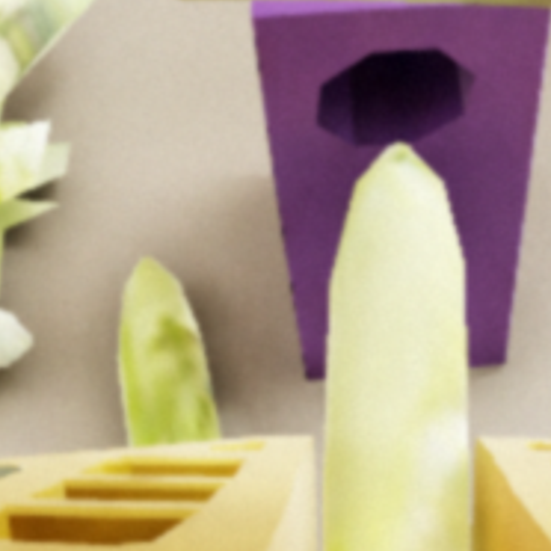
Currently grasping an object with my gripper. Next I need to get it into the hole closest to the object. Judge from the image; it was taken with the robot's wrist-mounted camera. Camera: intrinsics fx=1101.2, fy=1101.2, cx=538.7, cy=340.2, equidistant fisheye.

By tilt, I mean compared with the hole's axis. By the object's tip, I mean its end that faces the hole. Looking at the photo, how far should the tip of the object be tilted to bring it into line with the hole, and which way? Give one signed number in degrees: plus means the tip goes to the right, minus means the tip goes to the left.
-6°
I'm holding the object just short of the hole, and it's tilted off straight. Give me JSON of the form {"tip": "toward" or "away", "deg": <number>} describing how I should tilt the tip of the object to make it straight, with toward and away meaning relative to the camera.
{"tip": "away", "deg": 14}
